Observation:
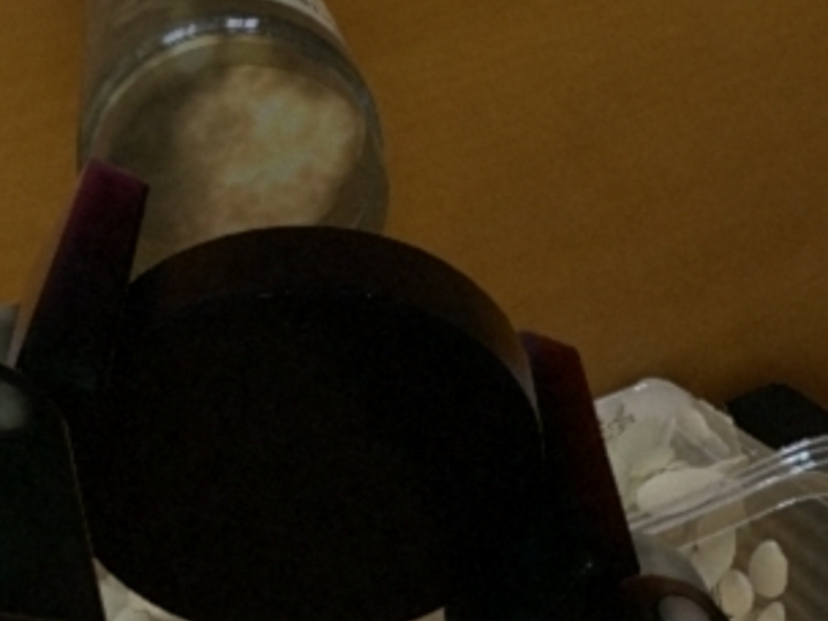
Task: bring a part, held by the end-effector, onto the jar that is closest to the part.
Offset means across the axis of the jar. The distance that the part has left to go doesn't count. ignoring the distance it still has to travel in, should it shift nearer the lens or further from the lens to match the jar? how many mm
nearer the lens, 5 mm
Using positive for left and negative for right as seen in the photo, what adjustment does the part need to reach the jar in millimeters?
+1 mm
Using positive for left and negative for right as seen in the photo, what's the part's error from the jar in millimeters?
-1 mm
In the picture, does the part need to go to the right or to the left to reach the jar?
It needs to go to the left.
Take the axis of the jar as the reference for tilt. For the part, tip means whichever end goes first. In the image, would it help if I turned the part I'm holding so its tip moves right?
No
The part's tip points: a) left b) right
b
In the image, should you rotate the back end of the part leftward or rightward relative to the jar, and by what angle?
Rightward, 9.4°
